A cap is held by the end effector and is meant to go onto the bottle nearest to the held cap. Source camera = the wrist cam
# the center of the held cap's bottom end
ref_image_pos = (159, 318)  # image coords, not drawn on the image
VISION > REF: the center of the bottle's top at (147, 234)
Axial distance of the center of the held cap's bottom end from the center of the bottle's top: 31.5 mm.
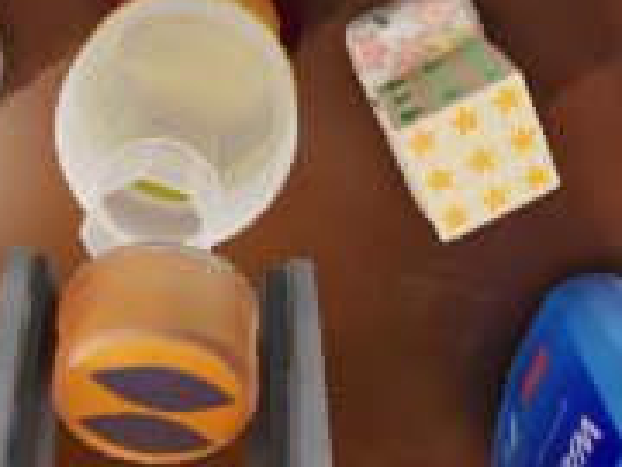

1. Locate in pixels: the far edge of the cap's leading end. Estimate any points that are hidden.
(141, 385)

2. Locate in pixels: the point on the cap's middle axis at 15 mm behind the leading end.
(155, 381)

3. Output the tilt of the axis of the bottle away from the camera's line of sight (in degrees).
30°

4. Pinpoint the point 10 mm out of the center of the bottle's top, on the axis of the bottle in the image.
(140, 259)

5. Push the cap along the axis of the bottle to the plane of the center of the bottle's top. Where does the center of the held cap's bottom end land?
(176, 230)
